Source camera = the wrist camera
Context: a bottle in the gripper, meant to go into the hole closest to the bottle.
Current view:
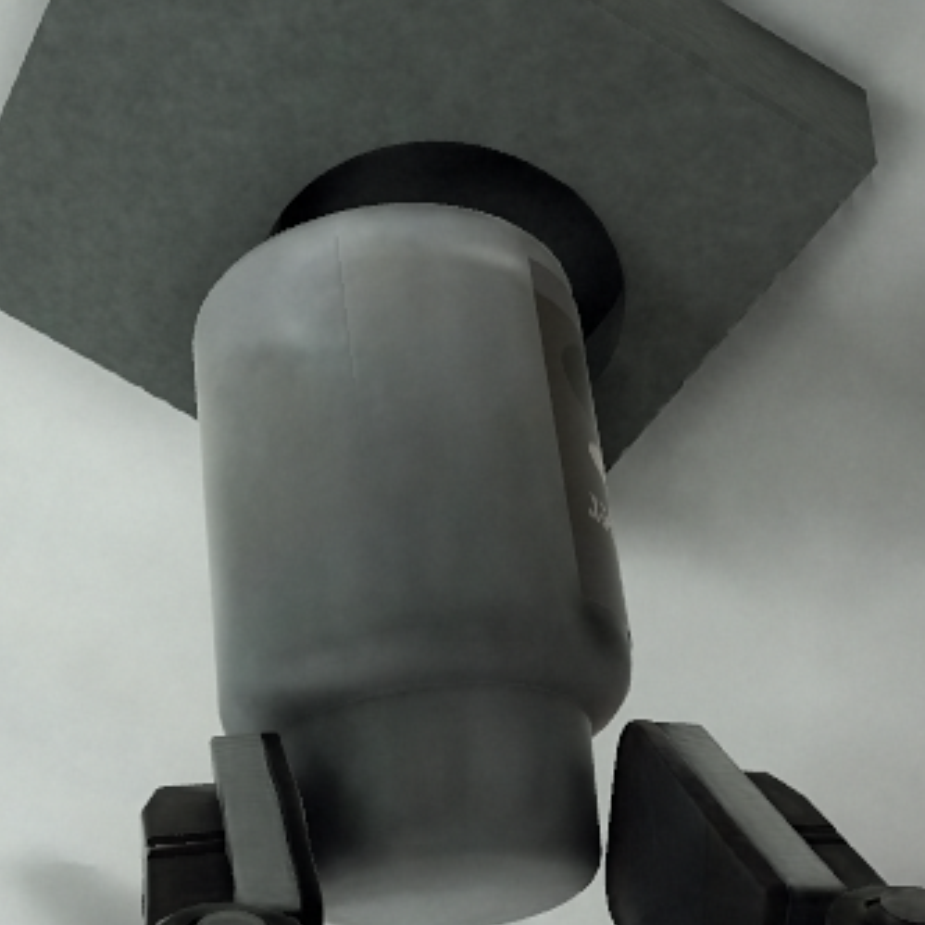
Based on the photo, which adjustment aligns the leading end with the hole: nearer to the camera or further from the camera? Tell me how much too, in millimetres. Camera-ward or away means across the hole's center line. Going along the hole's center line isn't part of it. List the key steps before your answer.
Leading end at (378, 316), hole at (435, 305)
Gap along the axis ≈ 10.3 mm
Pushed straight in, it lands at (391, 274)
Its miss has a component of 18.3 px nearer to the camera
Scale that way ≈ 7.36 px/mm
Offset = 18.3 / 7.36 = 2.5 mm
Answer: further, 2.5 mm
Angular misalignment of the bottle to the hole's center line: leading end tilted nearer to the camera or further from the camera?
nearer
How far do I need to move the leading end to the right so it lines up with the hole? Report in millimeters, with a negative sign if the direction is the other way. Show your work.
Leading end at (378, 316), hole at (435, 305)
Gap along the axis ≈ 10.3 mm
Pushed straight in, it lands at (391, 274)
Its miss has a component of 50.4 px to the left
Scale that way ≈ 8.17 px/mm
Offset = 50.4 / 8.17 = 6.2 mm
Answer: 6.2
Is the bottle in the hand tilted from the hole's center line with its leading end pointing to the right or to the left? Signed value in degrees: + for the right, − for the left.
-18
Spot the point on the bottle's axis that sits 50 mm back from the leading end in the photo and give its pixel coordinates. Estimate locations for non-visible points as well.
(425, 697)
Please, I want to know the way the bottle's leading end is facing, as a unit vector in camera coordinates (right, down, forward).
[-0.03, -0.89, 0.46]
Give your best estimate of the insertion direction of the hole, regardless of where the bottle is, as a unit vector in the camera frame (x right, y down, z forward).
[0.25, -0.64, 0.73]
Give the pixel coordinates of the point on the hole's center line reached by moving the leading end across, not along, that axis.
(424, 347)
